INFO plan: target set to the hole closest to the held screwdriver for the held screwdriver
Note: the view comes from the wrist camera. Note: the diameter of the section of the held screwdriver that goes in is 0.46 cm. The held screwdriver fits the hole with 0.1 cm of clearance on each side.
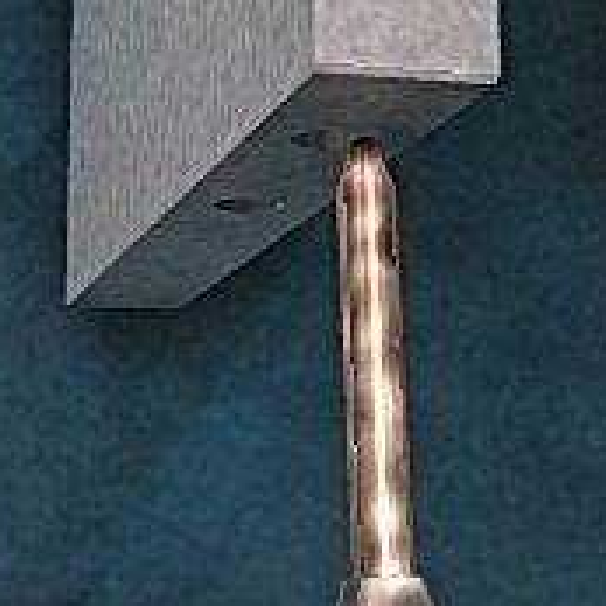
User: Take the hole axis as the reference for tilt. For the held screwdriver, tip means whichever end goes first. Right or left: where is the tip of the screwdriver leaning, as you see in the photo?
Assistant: left
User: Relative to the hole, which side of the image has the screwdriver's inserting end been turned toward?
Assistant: Left
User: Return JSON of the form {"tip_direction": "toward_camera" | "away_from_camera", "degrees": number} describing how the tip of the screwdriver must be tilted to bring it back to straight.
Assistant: {"tip_direction": "toward_camera", "degrees": 5}
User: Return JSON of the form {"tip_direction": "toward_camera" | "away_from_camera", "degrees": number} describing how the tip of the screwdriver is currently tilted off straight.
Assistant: {"tip_direction": "away_from_camera", "degrees": 5}
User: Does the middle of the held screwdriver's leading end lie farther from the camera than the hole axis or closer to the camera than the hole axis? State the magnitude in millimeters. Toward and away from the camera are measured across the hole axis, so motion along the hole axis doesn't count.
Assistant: 6.3 mm closer
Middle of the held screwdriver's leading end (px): (363, 141)
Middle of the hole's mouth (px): (329, 139)
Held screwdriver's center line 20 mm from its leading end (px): (375, 391)
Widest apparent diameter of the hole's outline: 79 px
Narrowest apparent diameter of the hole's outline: 19 px
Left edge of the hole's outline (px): (288, 140)
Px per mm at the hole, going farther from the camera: 2.9
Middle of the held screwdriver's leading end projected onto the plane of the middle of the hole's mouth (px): (363, 120)
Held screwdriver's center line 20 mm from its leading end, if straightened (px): (367, 395)
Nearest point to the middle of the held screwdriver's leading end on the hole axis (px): (329, 159)
